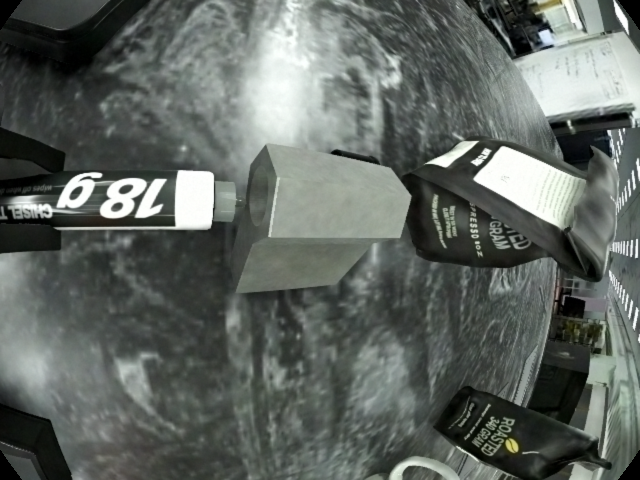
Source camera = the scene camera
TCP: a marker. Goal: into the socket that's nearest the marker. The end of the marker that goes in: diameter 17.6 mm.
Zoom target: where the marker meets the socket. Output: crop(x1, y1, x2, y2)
crop(0, 40, 300, 340)
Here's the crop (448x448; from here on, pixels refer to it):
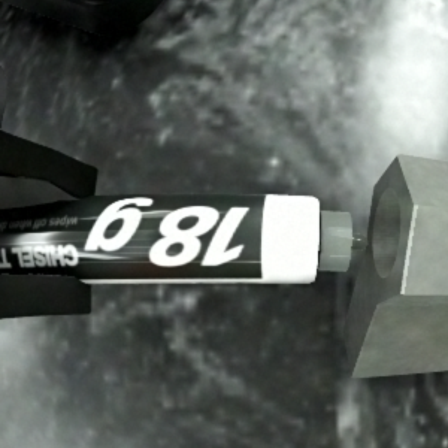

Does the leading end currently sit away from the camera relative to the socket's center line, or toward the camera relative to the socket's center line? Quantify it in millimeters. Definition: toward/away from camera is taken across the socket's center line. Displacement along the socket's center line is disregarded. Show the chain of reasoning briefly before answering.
Leading end at [367, 242], socket at [384, 232]
Gap along the axis ≈ 2.6 mm
Pushed straight in, it lands at [379, 242]
Its miss has a component of 4.9 px away from the camera
Scale that way ≈ 1.39 px/mm
Offset = 4.9 / 1.39 = 3.5 mm
=> away, 3.5 mm

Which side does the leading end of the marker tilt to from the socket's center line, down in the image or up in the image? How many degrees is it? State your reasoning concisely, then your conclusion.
Leading end at [367, 242]
50 mm back along its center line: [136, 239]
If it were straight, that would be at [132, 236]
The difference has a component of 2.8 px down in the image
At about 5.15 px/mm, that's 2.8 / 5.15 = 0.5 mm
Its rear end leans asin(0.5 / 50) = 1° that way, so its leading end points up in the image
=> up, 1°

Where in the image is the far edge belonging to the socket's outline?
[372, 232]

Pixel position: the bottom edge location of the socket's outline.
[382, 277]

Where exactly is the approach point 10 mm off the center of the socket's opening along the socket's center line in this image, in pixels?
[337, 229]

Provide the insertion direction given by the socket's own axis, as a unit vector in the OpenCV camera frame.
[0.86, 0.00, 0.52]

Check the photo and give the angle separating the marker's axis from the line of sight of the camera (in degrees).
78°
